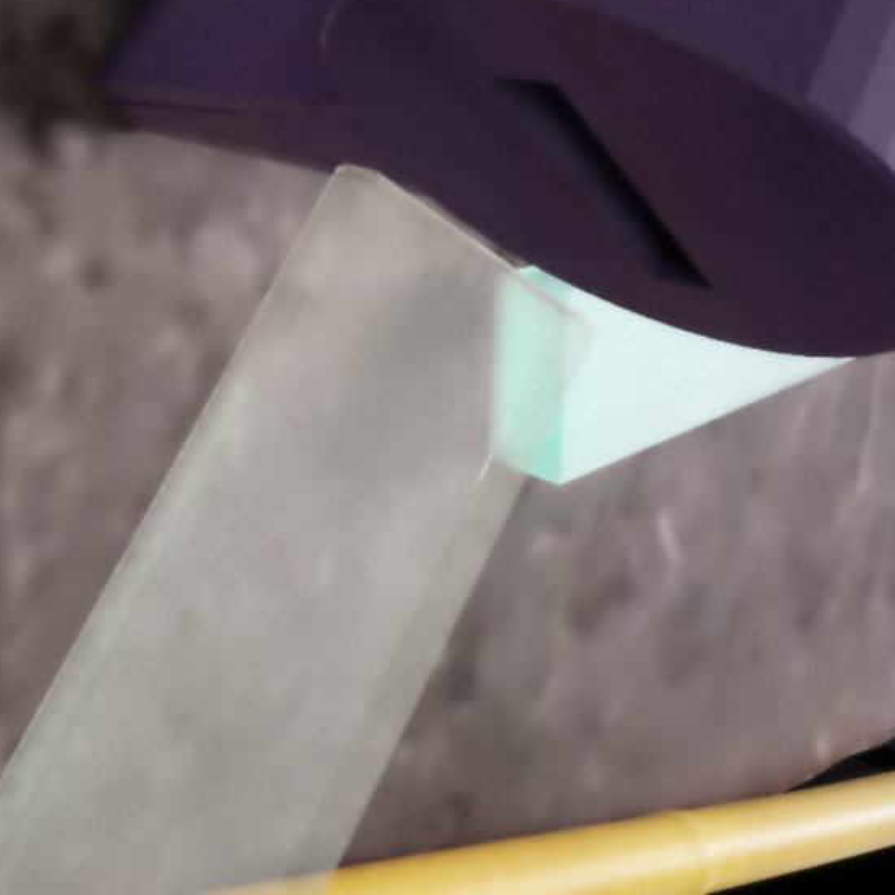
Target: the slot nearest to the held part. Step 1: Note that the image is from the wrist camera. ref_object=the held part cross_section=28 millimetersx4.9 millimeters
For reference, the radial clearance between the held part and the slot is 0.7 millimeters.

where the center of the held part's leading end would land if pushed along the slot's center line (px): [518, 168]
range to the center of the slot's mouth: 10.3 cm
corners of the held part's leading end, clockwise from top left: [338, 159], [373, 167], [603, 328], [564, 315]
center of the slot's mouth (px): [608, 190]
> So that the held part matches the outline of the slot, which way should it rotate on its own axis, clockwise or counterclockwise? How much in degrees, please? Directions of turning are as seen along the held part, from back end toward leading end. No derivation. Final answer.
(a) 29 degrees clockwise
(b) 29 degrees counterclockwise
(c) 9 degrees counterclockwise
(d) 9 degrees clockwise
d
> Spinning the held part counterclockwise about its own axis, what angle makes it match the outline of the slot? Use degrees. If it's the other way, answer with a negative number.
-9
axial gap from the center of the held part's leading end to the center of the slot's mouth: 7.7 mm
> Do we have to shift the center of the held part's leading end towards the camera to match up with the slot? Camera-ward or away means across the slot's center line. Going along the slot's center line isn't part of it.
yes
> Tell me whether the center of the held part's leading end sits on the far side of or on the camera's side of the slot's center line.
far side
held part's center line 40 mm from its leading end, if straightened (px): [222, 736]
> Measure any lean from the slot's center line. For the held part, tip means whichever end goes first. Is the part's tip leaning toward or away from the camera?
It's leaning toward the camera.
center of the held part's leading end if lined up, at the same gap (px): [567, 274]
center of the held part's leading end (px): [477, 248]
